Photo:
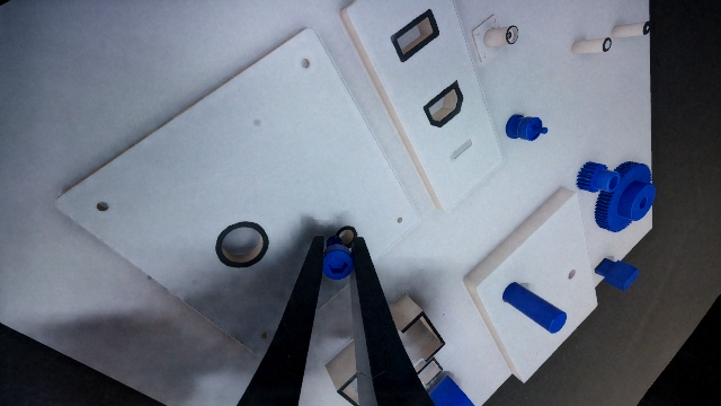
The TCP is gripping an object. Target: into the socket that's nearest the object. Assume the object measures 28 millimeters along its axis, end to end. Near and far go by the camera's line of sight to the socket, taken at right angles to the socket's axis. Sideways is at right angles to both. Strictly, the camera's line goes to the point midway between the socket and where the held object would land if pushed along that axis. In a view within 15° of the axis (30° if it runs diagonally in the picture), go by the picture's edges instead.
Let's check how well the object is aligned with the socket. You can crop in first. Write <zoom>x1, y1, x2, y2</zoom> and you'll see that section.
<zoom>270, 190, 390, 310</zoom>
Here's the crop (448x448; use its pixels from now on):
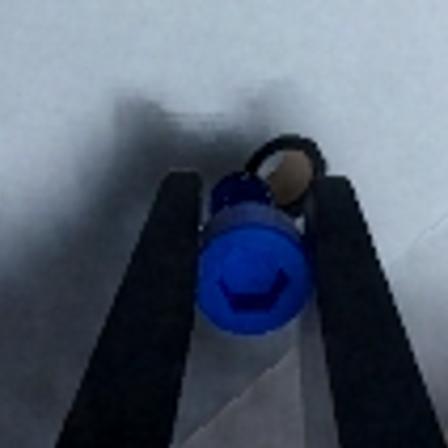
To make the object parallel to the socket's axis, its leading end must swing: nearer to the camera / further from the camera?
Nearer
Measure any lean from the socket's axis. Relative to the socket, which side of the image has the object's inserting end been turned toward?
Right
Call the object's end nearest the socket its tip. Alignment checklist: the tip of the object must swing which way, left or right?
left
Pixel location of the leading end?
(240, 200)
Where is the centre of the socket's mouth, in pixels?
(284, 179)
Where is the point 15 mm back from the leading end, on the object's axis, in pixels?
(245, 238)
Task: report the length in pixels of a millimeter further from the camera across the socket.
6.1
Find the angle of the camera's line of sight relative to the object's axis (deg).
18
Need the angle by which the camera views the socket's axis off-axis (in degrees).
35
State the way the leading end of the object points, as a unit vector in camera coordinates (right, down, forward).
[-0.11, -0.18, 0.98]
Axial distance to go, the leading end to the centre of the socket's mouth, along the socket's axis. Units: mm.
2.6 mm
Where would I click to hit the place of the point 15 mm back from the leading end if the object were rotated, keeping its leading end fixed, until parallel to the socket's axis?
(287, 252)
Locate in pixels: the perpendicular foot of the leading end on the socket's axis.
(292, 187)
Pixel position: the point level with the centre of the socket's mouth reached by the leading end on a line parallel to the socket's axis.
(233, 192)
